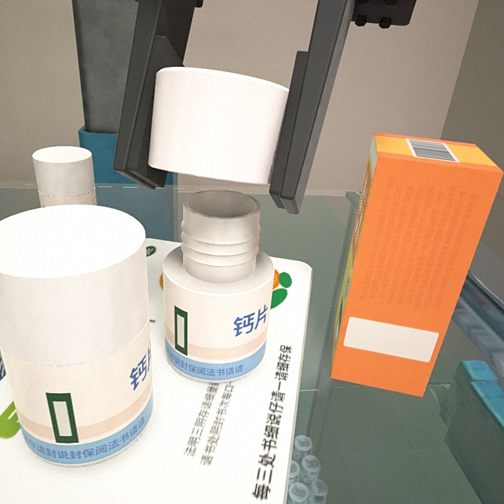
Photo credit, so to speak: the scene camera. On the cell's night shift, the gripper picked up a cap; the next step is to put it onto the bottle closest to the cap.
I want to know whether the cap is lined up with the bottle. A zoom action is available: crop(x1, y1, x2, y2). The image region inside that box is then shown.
crop(90, 60, 360, 330)
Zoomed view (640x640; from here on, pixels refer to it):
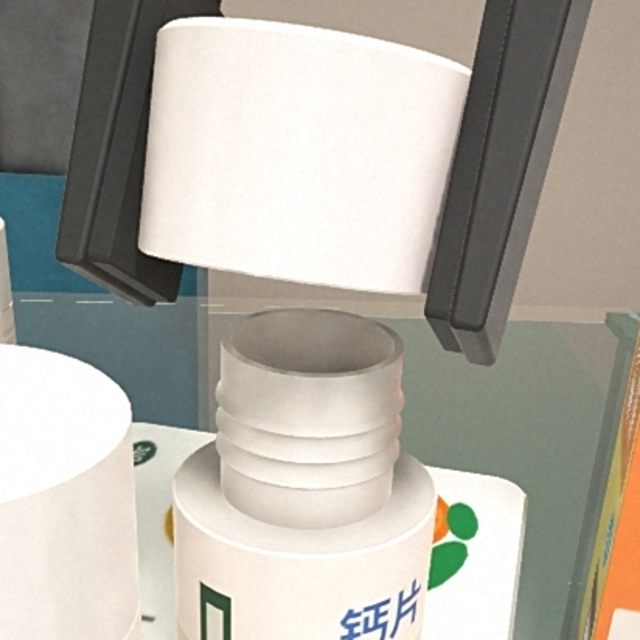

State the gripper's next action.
Tilt the cap's back end 5 degrees left and 15 degrees to the near side, pivoting on its leading end. Move the cap 2.6 mm right and 7.7 mm to the far side. Then push it straight on.

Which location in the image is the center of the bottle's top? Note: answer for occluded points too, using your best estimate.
(313, 339)

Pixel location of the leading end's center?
(296, 271)

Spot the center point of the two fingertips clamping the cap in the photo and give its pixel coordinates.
(285, 310)

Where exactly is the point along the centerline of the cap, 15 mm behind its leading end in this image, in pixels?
(311, 152)

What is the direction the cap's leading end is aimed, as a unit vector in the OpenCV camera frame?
[-0.15, 0.96, 0.22]

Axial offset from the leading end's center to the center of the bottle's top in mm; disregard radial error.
12.5 mm

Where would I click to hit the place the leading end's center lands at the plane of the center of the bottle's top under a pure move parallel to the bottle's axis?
(293, 360)
